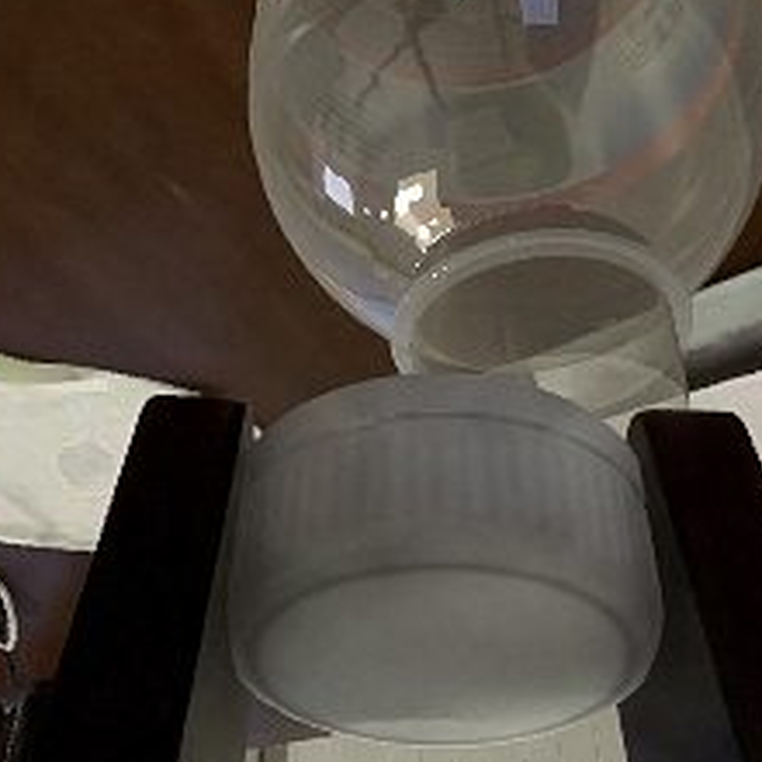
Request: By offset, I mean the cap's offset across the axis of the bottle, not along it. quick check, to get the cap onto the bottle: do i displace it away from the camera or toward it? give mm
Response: away from the camera, 14.8 mm
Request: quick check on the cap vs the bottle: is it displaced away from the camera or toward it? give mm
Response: toward the camera, 14.8 mm
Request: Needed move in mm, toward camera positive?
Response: -14.8 mm
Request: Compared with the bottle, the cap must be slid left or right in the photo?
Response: Right
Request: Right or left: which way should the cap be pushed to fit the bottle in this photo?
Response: It should be pushed to the right.
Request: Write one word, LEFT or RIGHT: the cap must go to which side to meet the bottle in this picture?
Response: RIGHT
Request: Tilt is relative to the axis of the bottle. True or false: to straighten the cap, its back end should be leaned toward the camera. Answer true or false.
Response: false
